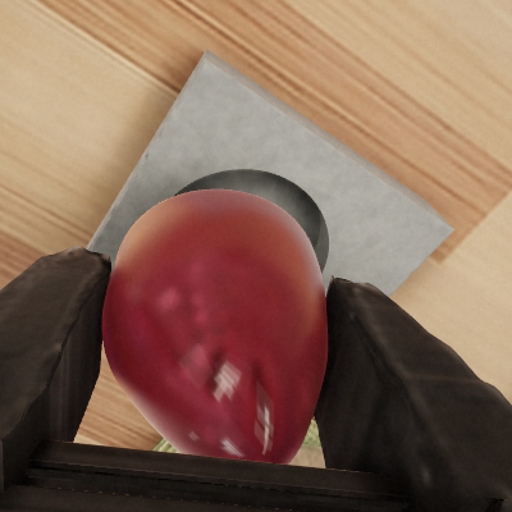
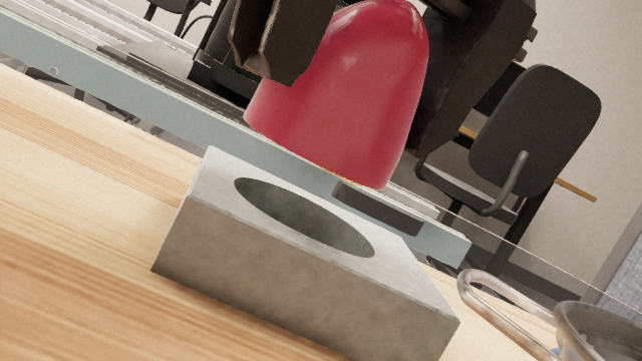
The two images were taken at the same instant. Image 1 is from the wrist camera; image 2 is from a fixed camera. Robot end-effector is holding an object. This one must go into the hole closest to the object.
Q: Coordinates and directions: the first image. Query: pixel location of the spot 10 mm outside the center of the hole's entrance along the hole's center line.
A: (240, 273)
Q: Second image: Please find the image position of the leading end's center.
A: (314, 151)
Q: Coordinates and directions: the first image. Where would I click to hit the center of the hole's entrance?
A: (239, 252)
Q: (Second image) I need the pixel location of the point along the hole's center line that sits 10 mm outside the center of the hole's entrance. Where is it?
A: (322, 183)
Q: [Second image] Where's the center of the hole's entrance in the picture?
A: (305, 215)
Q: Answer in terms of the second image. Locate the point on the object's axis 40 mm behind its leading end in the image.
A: (385, 13)
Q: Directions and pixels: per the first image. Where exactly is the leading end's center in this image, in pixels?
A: (215, 279)
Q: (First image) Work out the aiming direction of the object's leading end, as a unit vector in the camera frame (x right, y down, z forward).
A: [0.02, -0.45, 0.89]
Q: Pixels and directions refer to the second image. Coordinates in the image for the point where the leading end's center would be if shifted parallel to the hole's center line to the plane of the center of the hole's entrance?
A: (285, 206)
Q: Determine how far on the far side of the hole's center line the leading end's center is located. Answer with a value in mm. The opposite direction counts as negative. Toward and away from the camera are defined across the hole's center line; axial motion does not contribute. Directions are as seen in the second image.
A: -2.1
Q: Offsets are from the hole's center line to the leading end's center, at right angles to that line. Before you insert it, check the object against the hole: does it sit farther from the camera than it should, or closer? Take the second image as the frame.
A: Closer
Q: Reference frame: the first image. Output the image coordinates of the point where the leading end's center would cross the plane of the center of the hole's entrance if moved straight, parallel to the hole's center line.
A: (215, 243)
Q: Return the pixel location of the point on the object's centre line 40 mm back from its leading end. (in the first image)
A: (211, 432)
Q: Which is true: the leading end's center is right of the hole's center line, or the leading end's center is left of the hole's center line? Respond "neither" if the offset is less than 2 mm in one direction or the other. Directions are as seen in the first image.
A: Left
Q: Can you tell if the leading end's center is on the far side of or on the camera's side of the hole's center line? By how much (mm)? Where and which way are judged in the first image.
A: Camera's side, 2.8 mm
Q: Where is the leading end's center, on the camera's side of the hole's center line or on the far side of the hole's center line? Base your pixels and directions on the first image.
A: Camera's side
